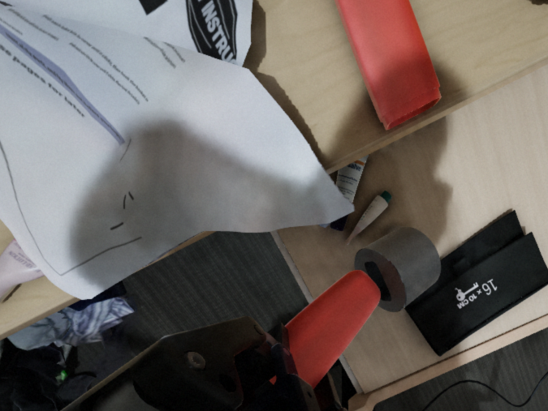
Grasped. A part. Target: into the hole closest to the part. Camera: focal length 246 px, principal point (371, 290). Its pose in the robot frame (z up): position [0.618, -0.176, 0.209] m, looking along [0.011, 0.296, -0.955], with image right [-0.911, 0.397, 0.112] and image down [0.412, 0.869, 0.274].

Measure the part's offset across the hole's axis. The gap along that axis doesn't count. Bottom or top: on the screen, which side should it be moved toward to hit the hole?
bottom
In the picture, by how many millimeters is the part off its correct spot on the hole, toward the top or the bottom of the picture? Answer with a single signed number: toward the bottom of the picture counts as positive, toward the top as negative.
-5.3 mm
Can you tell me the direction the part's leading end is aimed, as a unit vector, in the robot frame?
[-0.79, -0.19, -0.58]
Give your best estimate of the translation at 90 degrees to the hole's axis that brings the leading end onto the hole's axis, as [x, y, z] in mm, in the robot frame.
[0.3, 5.7, -0.5]
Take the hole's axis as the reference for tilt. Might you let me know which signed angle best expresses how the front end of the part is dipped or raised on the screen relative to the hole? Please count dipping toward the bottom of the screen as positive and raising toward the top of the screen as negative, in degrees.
-12.0°
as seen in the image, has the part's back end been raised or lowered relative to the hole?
it's been lowered.
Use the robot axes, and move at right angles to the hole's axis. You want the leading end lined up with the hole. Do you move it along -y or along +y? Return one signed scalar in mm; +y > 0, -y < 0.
+5.7
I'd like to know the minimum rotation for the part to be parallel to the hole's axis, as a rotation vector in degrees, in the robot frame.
[6, 5, -9]
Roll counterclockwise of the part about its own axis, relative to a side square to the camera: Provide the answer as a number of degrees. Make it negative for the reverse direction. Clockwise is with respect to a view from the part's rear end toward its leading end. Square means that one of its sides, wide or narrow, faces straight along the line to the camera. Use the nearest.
-10.0
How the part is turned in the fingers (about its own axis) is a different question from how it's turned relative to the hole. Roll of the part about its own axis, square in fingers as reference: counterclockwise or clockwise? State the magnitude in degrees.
Counterclockwise, 14.8°
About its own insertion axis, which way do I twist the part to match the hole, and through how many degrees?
Clockwise, through 14.2 degrees.
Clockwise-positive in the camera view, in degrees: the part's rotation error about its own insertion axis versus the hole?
-14.2°
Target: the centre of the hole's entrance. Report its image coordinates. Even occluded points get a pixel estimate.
(377, 281)
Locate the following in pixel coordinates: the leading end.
(369, 280)
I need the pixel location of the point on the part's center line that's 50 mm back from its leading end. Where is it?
(330, 321)
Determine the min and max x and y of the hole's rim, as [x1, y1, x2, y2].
[362, 260, 393, 301]
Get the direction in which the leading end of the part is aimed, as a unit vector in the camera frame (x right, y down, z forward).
[0.58, -0.65, 0.49]
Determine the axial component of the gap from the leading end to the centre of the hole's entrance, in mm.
7.6 mm
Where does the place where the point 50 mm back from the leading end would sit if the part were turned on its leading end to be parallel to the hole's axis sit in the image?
(321, 311)
